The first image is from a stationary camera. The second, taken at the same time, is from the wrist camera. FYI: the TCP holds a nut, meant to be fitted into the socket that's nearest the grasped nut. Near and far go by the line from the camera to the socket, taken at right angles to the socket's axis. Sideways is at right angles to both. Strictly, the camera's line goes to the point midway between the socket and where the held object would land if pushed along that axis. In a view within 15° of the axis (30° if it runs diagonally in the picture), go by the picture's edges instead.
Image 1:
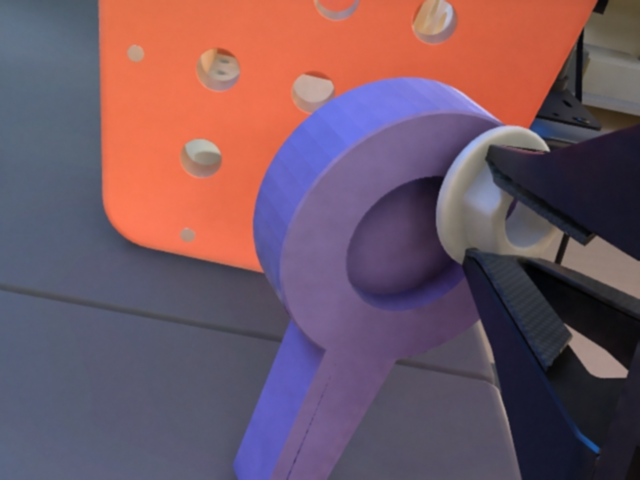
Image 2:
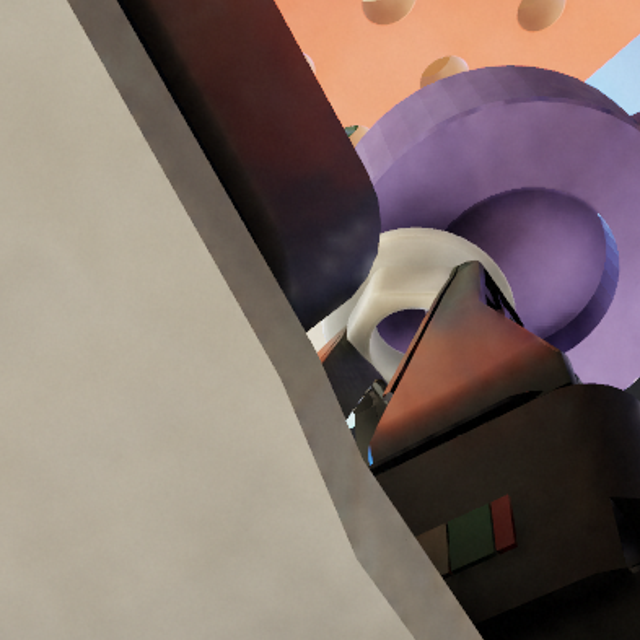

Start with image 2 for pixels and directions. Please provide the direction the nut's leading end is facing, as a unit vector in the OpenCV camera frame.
[0.05, -0.45, 0.89]
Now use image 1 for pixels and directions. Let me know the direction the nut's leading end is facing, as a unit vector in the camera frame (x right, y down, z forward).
[-0.52, -0.35, 0.78]
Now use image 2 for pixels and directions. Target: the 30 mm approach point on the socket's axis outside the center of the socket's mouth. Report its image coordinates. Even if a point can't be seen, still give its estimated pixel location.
[570, 369]
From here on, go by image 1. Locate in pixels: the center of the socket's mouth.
[418, 246]
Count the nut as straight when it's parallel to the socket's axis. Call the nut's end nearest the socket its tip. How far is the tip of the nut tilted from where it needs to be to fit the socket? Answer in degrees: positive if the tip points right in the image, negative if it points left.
-12.4°
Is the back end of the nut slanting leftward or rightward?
It slants rightward.
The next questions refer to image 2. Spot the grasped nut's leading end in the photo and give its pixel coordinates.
[418, 314]
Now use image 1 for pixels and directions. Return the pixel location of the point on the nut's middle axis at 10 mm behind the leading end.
[524, 211]
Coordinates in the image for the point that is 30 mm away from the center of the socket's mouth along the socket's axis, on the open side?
[483, 319]
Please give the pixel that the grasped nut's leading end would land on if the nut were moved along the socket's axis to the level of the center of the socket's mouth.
[477, 183]
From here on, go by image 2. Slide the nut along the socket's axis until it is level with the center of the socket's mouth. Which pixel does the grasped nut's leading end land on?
[412, 296]
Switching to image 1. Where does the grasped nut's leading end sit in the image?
[492, 196]
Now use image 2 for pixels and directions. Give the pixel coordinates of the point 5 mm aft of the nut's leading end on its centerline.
[417, 328]
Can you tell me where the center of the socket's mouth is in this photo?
[522, 282]
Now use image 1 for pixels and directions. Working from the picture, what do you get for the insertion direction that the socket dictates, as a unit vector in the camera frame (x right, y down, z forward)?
[-0.36, -0.50, 0.78]
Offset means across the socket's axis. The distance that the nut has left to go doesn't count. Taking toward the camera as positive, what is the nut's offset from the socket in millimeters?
1.2 mm
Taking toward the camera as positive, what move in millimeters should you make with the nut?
-1.2 mm
